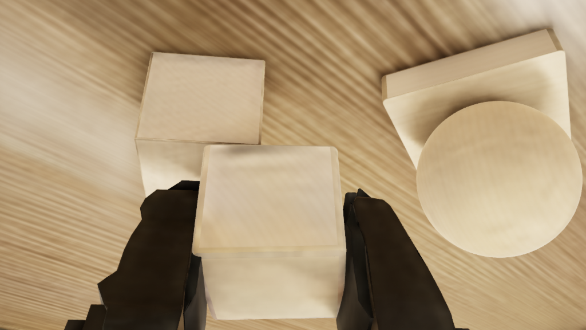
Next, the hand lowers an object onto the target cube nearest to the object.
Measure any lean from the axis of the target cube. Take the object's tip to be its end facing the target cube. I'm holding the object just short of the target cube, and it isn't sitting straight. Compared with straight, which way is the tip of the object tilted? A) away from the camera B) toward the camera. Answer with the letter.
A

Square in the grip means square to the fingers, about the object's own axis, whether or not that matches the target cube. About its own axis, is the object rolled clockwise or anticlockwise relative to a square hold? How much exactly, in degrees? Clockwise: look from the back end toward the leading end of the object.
Anticlockwise, 5°

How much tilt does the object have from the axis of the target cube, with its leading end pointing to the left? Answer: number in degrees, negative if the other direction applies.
-1

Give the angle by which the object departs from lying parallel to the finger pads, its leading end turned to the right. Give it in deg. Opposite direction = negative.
0

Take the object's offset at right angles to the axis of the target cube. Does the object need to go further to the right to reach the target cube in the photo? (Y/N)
N

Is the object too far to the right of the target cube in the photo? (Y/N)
Y

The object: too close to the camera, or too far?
Too close

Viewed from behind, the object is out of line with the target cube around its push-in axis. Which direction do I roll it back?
Clockwise

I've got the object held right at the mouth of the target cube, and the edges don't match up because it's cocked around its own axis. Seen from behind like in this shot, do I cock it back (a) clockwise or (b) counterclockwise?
a
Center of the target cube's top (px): [199, 175]
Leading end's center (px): [274, 185]
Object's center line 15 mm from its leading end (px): [273, 236]
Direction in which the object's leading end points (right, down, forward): [-0.01, -0.75, 0.66]
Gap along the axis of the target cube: 6.7 mm
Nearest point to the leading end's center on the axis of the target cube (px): [197, 197]
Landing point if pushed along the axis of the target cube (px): [275, 163]
